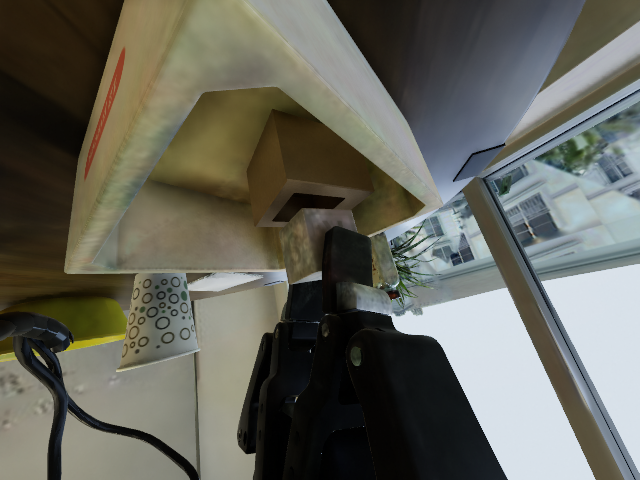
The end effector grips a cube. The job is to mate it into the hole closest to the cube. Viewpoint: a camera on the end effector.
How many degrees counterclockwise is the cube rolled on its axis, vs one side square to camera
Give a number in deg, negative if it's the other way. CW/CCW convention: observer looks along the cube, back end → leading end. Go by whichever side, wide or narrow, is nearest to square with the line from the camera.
-34
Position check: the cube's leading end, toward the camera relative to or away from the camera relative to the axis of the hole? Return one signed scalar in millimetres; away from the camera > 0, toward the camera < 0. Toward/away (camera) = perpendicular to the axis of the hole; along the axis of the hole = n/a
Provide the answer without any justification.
-4
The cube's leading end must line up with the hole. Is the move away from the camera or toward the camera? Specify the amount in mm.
away, 4 mm
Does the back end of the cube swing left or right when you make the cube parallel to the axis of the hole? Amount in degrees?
0°
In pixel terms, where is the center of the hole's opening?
[307, 210]
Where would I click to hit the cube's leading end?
[313, 220]
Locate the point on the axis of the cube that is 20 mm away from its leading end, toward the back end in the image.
[322, 256]
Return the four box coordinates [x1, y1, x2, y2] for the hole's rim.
[271, 192, 346, 222]
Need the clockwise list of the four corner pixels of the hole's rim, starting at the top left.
[294, 192], [346, 197], [317, 222], [271, 221]
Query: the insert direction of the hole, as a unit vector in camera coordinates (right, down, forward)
[-0.22, -0.93, 0.30]
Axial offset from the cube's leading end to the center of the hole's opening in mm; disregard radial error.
9 mm
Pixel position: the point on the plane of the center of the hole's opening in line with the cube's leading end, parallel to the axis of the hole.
[310, 206]
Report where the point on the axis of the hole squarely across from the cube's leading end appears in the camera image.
[310, 224]
